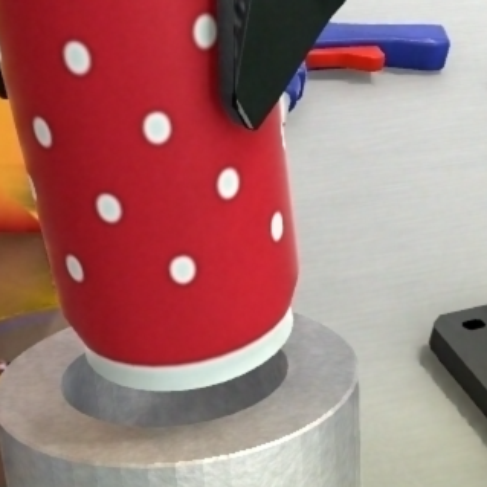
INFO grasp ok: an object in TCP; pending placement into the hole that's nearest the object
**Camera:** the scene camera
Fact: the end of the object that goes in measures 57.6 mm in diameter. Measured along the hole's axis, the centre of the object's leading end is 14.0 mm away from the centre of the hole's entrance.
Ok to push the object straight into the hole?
Not yet. Swing the object's rear end 4° right and 7° farther from the camera, pivoting on its leading end. Move the object 5 mm left and 7 mm farther from the camera. Then push it straight in.
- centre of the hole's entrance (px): x=173, y=371
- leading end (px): x=188, y=331
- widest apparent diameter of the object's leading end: 210 px
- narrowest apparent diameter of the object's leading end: 107 px
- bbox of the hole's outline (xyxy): [60, 324, 287, 426]
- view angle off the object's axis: 60°
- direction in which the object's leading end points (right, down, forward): [0.17, 0.83, 0.53]
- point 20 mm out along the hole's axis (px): x=166, y=299
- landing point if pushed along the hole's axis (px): x=193, y=382
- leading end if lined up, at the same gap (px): x=168, y=321
